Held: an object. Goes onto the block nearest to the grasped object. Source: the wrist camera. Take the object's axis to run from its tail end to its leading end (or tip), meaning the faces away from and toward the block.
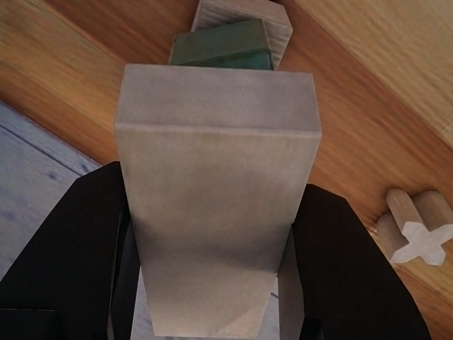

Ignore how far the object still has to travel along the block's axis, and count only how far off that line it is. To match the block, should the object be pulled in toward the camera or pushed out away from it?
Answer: Pulled in

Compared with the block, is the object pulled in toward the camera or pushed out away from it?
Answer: Pushed out

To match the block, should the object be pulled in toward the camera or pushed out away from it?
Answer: Pulled in

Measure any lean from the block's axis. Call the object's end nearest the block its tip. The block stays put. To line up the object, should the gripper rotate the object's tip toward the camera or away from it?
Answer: Rotate the tip 19° away from the camera.

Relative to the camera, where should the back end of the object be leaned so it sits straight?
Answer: Toward the camera

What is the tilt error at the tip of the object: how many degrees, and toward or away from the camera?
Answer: 19° toward the camera

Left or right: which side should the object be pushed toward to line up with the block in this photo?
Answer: right

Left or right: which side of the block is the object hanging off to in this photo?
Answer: left

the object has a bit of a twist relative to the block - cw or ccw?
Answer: cw

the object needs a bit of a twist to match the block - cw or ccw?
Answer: ccw

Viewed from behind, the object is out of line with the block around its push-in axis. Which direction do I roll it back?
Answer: Counterclockwise
